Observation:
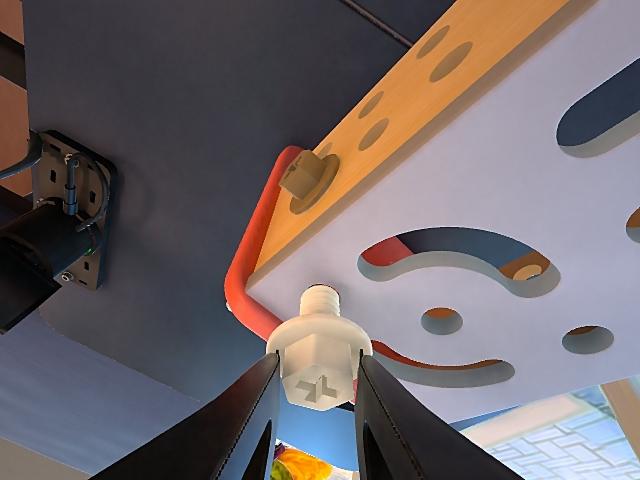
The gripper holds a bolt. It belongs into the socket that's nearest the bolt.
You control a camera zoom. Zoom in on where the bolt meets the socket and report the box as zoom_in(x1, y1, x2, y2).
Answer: zoom_in(180, 210, 380, 410)
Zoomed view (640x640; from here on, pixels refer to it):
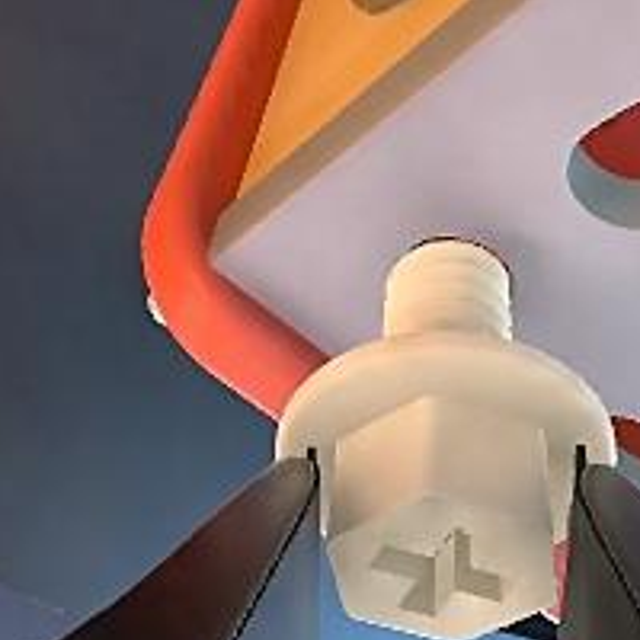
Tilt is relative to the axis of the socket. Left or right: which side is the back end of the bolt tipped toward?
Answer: Right
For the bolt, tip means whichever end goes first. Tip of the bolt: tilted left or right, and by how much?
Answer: Left by 10°
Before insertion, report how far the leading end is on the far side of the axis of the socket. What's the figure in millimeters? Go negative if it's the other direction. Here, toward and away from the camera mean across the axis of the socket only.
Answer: -7
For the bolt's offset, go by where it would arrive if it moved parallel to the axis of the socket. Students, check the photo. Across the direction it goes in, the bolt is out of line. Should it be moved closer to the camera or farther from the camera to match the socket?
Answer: Farther
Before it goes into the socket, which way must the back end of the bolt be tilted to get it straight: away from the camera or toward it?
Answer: The back end must be tilted 5° away from the camera.
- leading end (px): (451, 274)
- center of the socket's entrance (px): (456, 283)
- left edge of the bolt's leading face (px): (397, 266)
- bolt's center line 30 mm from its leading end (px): (449, 492)
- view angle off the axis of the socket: 46°
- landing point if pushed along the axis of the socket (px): (460, 242)
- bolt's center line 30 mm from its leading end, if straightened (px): (389, 495)
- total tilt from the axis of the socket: 11°
